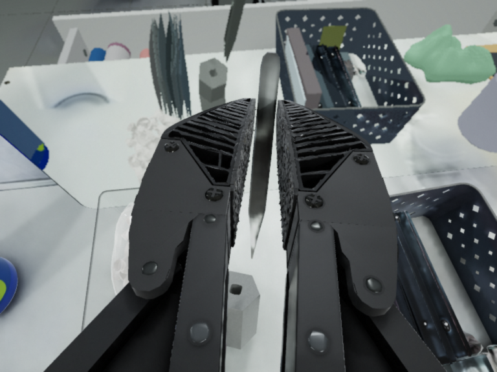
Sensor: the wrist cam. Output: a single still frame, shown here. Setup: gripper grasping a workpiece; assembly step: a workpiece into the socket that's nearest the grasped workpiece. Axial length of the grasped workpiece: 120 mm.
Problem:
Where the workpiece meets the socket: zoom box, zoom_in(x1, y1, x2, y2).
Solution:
zoom_in(190, 210, 290, 310)
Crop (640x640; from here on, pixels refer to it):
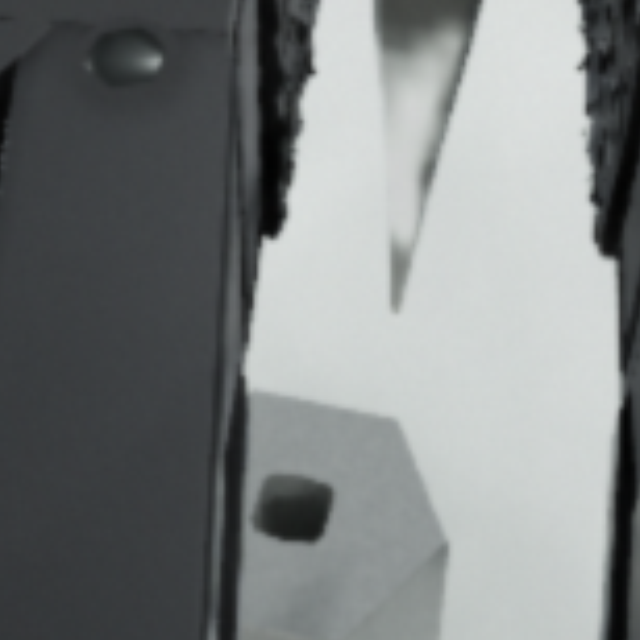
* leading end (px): (401, 290)
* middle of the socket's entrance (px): (293, 507)
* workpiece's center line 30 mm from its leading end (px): (422, 56)
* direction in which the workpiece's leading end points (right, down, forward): [-0.06, 0.85, 0.53]
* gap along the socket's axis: 32.0 mm
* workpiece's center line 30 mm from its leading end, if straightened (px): (418, 59)
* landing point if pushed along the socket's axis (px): (385, 495)
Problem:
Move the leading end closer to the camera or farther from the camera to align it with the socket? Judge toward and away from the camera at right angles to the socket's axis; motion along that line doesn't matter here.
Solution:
closer
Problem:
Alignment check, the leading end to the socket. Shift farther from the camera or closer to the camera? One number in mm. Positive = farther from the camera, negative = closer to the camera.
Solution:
-2.3
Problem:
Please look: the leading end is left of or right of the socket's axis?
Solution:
right
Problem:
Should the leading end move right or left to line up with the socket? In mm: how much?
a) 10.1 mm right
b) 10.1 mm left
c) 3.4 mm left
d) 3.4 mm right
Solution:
b
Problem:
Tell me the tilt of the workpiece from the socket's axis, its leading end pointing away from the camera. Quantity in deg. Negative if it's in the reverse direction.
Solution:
-1
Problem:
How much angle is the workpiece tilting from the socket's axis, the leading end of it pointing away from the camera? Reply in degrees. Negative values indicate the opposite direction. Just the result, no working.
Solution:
-1
